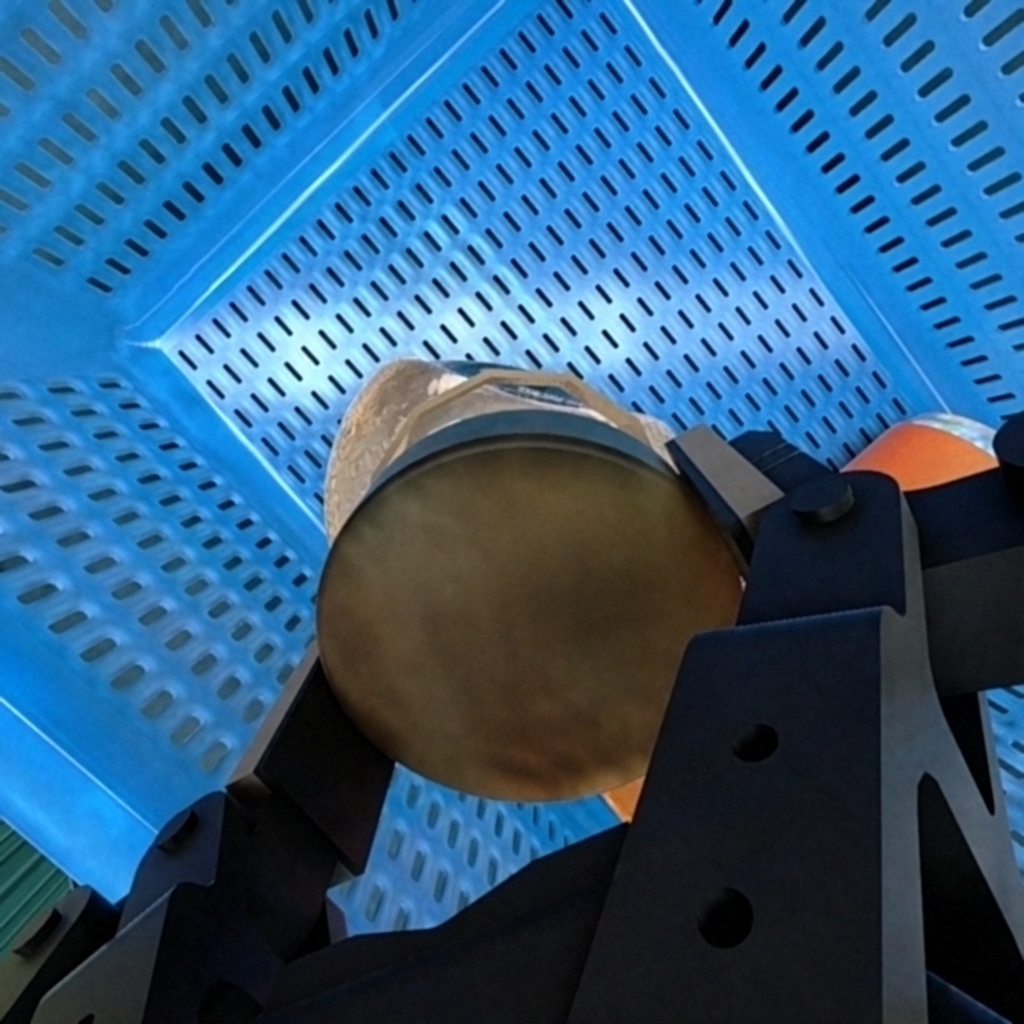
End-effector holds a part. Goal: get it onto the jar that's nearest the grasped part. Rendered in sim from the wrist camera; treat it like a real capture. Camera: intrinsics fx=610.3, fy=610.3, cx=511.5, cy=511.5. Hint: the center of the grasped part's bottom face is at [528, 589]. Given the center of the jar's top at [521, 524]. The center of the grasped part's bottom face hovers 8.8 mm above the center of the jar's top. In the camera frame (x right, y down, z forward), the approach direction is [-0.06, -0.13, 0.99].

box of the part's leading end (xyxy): [346, 406, 715, 734]
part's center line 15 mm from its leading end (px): [528, 637]
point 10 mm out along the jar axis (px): [526, 533]
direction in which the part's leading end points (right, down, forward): [0.03, -0.38, 0.93]
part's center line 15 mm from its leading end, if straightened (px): [537, 614]
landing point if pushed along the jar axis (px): [524, 577]
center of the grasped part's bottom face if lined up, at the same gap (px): [525, 532]
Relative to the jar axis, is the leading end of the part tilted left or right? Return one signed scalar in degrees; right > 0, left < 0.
5
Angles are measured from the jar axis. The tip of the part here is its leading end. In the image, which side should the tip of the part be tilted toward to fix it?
Left
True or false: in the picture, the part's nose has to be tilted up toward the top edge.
False
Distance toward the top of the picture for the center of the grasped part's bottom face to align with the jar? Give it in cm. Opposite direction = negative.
1.03
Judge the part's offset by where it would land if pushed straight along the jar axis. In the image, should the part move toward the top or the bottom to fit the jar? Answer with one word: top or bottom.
top
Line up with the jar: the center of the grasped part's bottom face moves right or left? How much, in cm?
left, 0.06 cm
